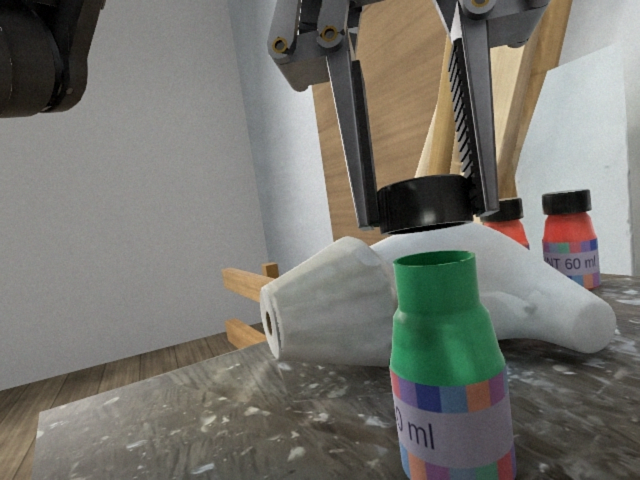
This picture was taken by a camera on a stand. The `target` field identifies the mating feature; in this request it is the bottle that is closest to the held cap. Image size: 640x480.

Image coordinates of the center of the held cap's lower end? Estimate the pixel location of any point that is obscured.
(425, 228)
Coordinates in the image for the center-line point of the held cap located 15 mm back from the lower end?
(420, 191)
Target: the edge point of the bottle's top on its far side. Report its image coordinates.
(432, 251)
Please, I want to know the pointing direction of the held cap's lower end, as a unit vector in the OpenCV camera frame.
[0.12, 0.99, -0.08]
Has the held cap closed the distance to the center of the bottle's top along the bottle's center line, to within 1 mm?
No
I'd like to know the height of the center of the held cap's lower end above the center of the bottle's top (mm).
8.9 mm
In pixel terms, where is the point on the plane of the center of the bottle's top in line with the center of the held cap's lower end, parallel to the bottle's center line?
(428, 250)
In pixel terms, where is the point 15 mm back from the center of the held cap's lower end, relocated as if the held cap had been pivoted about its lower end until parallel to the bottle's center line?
(421, 190)
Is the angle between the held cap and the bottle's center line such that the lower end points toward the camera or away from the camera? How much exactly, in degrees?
Toward, 10 degrees
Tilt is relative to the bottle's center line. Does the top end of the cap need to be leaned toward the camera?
Yes
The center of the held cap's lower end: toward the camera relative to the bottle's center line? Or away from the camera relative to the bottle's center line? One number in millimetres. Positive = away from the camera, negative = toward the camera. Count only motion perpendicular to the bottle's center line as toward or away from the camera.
16.5
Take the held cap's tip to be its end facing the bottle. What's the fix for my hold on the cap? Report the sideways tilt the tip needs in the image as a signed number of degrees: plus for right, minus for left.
-2°
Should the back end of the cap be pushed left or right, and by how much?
Right, 2°
